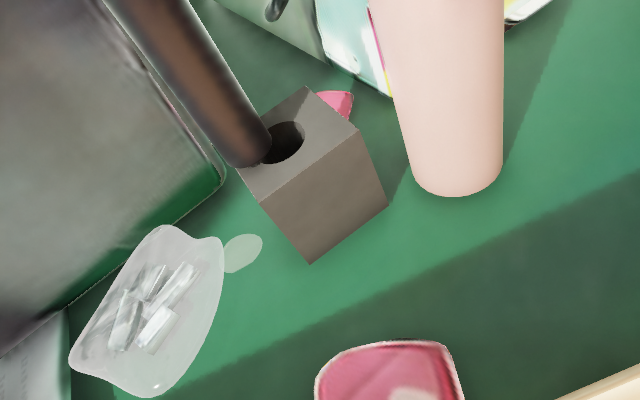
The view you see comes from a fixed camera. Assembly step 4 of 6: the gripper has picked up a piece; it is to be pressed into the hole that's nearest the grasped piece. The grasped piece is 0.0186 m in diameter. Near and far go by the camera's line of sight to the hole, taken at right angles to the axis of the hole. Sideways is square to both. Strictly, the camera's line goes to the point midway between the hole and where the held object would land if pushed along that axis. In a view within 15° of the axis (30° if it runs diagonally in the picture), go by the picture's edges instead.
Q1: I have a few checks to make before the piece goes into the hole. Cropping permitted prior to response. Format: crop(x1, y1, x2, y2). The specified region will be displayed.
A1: crop(110, 0, 380, 270)
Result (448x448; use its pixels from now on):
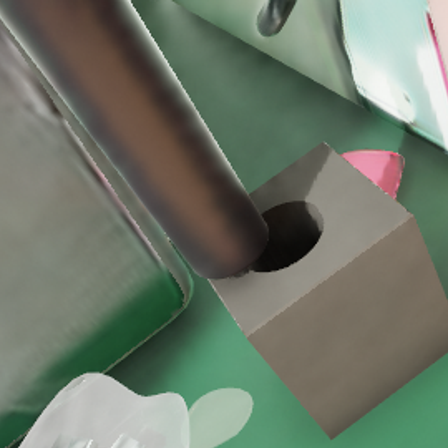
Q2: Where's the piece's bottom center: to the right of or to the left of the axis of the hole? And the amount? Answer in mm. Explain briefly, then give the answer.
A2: Bottom at x=232, y=250, hole at x=280, y=235
Gap along the axis ≈ 1.7 mm
Pushed straight in, it lands at x=235, y=255
Its miss has a component of 47.8 px left
Scale that way ≈ 4.58 px/mm
Offset = 47.8 / 4.58 = 10.4 mm
Answer: 10.4 mm left
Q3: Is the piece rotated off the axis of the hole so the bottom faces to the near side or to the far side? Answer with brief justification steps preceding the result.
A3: If it were straight, the piece would be seen about 53° from end-on
It's seen about 58° from end-on
Its tail end leans 58 - 53 = 5° to the far side, so its bottom points to the near side
Answer: near side
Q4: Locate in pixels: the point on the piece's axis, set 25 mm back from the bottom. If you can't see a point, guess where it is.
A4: x=168, y=157
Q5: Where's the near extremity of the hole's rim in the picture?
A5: x=298, y=260
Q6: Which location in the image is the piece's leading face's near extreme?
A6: x=245, y=271
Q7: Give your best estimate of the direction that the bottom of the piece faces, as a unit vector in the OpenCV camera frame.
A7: [0.37, 0.63, 0.69]
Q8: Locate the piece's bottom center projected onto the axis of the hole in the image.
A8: x=276, y=230
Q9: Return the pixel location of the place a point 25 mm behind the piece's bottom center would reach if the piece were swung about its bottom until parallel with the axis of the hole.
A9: x=168, y=163
